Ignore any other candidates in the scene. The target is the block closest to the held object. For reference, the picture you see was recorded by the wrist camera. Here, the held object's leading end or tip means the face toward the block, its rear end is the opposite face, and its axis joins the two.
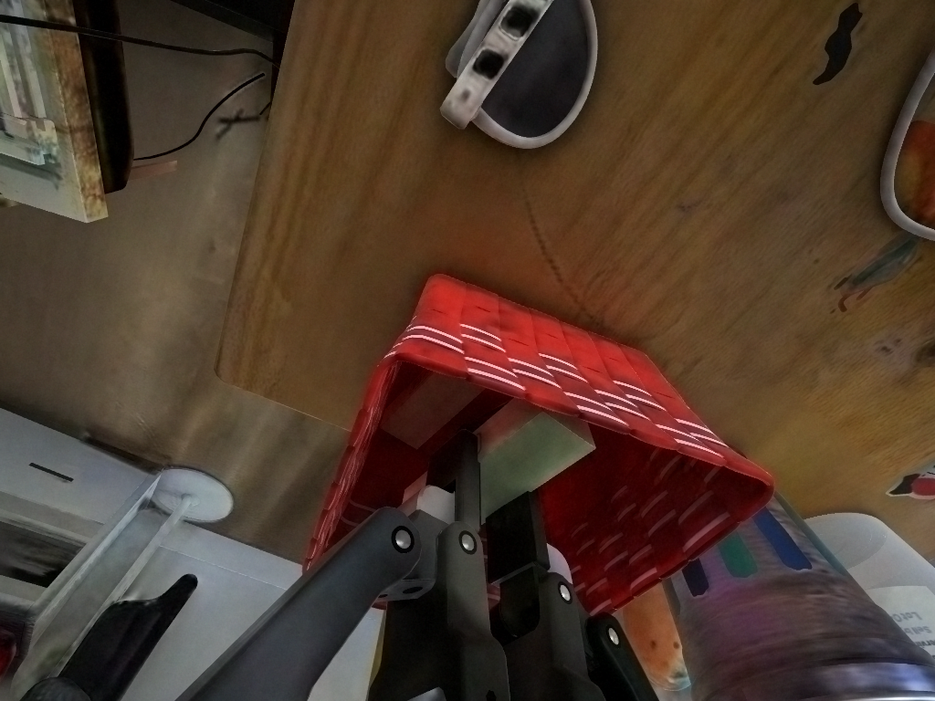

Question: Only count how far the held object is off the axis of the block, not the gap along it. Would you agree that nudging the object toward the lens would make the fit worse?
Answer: Yes
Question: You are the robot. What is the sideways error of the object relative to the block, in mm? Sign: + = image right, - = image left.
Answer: +22 mm
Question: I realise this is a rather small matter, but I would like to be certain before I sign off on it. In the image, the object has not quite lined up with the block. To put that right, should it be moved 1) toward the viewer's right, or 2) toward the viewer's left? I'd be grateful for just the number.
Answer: 2
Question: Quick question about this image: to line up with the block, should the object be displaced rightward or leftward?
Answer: It should be displaced leftward.
